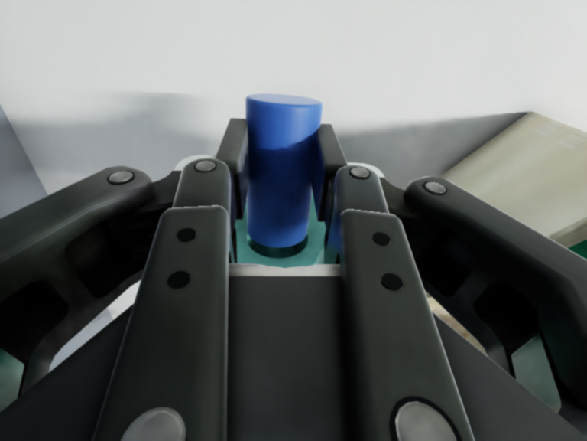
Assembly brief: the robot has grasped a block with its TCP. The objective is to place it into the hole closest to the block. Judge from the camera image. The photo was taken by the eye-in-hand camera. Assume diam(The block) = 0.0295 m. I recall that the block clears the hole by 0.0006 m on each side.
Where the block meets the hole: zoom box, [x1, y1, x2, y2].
[120, 90, 400, 370]
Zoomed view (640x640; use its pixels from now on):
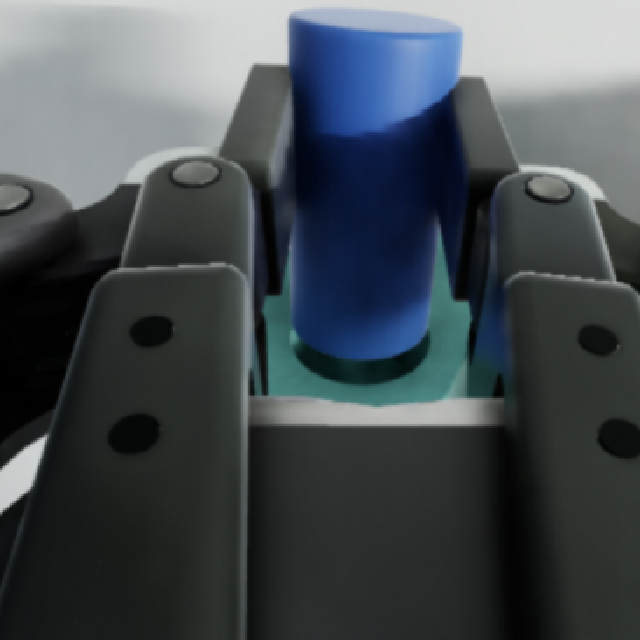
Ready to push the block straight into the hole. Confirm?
Not yet. Swing the block's rear end 5 degrees towards the camera, pivoting on its leading end. Then guide it straight in.
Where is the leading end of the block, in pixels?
(359, 321)
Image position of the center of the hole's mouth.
(360, 336)
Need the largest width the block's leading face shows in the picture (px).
136 px
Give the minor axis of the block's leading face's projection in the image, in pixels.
76 px
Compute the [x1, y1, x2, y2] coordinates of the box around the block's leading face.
[291, 286, 427, 362]
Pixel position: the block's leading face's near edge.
(358, 362)
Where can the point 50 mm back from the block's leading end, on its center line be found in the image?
(373, 81)
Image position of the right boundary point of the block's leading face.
(427, 324)
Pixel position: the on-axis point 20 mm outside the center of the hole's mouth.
(363, 258)
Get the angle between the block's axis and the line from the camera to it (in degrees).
57 degrees
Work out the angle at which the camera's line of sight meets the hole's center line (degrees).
51 degrees
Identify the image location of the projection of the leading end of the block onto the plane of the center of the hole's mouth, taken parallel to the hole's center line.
(359, 335)
